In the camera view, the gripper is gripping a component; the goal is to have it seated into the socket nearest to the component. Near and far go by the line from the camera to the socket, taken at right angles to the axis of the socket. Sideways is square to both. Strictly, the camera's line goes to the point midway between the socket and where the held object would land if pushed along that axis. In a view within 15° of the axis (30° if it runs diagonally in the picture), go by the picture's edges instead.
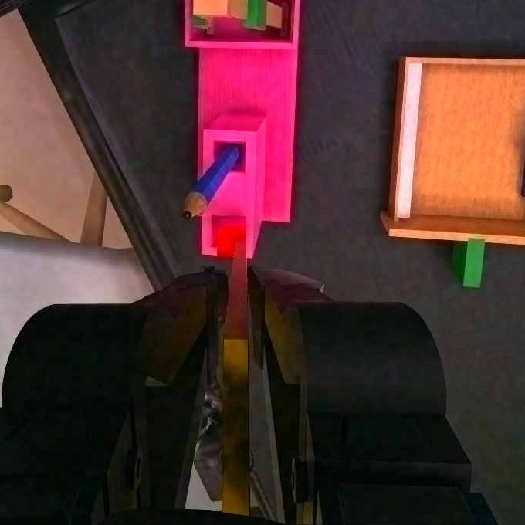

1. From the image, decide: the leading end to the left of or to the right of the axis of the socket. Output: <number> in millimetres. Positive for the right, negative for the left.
3.2
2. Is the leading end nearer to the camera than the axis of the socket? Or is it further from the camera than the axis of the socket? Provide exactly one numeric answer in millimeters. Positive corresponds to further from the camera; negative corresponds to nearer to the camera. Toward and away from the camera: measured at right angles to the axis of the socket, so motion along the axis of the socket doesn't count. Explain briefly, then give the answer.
Leading end at (234, 228), socket at (227, 231)
Gap along the axis ≈ 5.6 mm
Pushed straight in, it lands at (235, 225)
Its miss has a component of 9.3 px nearer to the camera
Scale that way ≈ 1.45 px/mm
Offset = 9.3 / 1.45 = 6.4 mm
Answer: -6.4
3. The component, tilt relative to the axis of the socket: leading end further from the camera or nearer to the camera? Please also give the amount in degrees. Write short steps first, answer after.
Leading end at (234, 228)
50 mm back along its center line: (232, 239)
If it were straight, that would be at (221, 261)
The difference has a component of 23.6 px nearer to the camera
At about 1.75 px/mm, that's 23.6 / 1.75 = 13.5 mm
Its tail end leans asin(13.5 / 50) = 16° that way, so its leading end points further from the camera
Answer: 16 degrees further
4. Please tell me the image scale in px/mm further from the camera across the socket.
1.4
